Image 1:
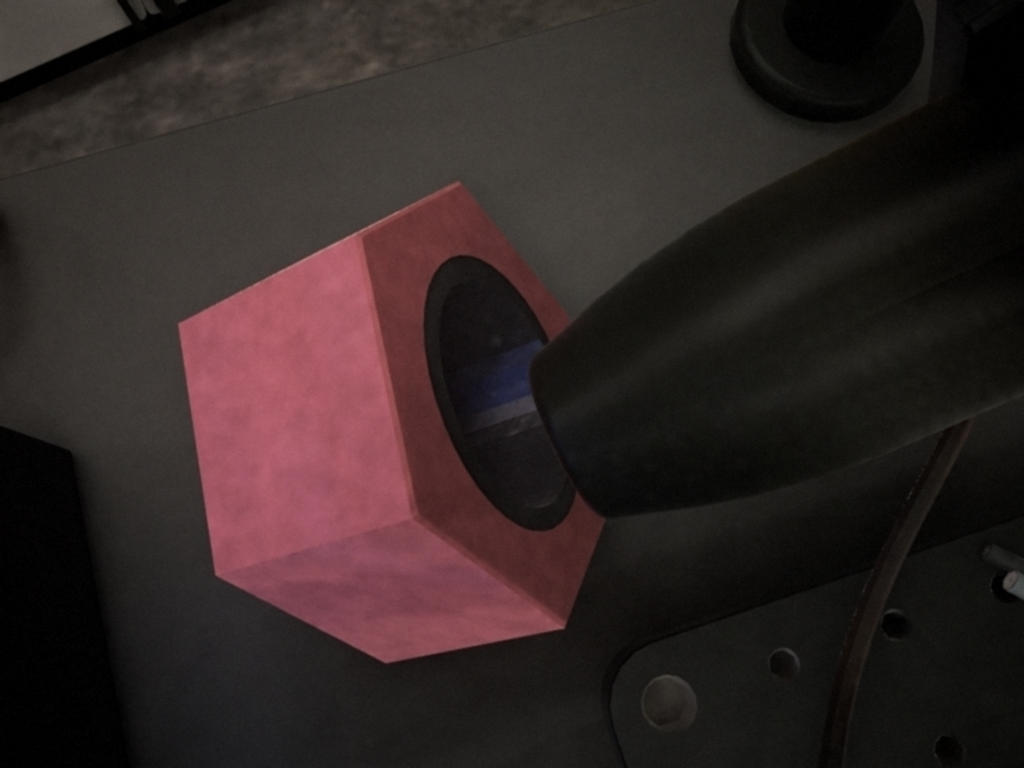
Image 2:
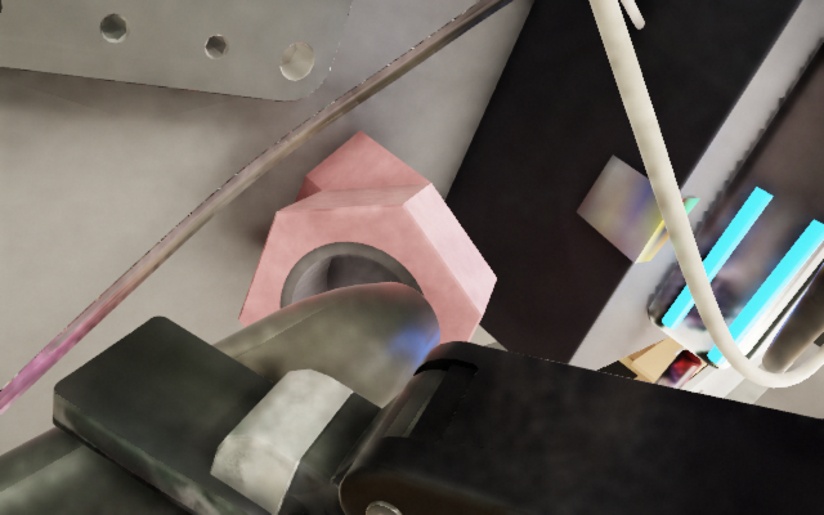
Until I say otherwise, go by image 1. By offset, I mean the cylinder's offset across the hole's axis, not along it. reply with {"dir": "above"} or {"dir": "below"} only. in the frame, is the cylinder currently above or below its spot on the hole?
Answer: {"dir": "below"}
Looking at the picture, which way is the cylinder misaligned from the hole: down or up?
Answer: Down
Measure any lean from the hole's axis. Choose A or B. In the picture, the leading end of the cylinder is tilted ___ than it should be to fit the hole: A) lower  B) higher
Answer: A
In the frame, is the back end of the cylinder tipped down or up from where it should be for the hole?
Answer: up
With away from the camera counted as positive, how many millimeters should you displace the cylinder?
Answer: 17.9 mm
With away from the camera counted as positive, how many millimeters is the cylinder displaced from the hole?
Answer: -17.9 mm
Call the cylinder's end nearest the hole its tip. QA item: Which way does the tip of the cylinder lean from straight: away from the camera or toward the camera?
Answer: The tip leans 15° toward the camera.
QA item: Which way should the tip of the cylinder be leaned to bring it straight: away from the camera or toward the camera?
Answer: The tip should be leaned 15° away from the camera.
